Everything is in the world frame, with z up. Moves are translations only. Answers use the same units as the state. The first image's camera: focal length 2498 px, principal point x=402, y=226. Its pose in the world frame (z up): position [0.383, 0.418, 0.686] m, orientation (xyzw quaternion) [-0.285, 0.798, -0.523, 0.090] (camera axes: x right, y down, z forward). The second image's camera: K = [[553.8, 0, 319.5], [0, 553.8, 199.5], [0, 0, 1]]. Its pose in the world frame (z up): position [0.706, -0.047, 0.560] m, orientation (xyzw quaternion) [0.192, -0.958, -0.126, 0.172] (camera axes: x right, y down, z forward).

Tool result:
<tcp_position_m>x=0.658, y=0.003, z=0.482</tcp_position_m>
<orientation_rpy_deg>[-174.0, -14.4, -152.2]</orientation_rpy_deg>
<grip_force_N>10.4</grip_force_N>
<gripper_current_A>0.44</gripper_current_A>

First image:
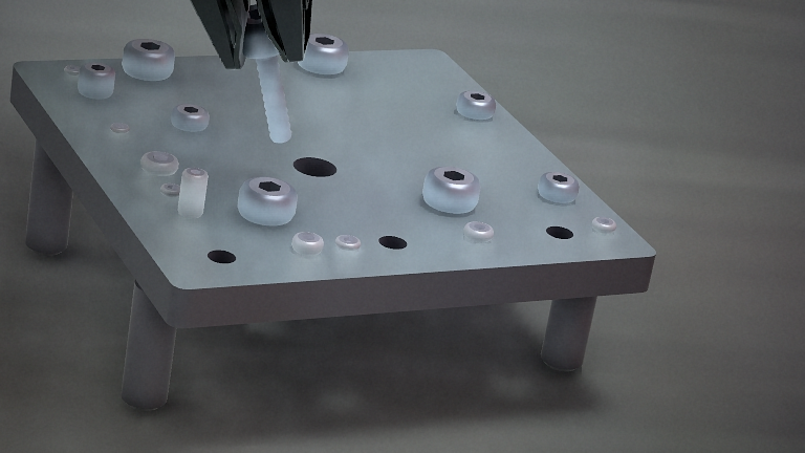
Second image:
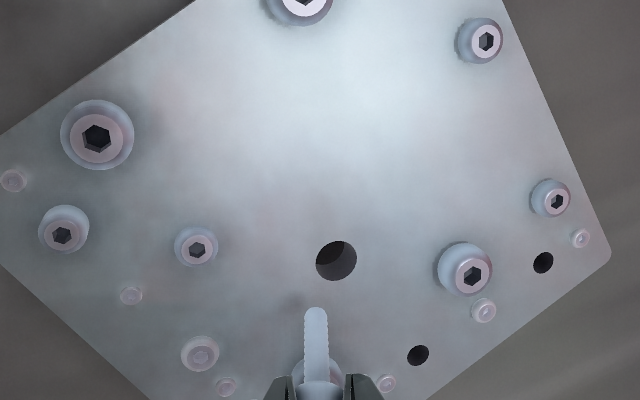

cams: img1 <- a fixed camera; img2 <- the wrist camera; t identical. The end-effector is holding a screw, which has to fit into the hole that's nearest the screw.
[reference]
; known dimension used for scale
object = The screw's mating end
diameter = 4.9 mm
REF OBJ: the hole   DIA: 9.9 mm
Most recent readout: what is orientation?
[-174.0, -14.4, -152.2]
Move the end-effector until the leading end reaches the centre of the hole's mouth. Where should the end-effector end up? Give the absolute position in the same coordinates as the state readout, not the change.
x=0.655, y=-0.007, z=0.473
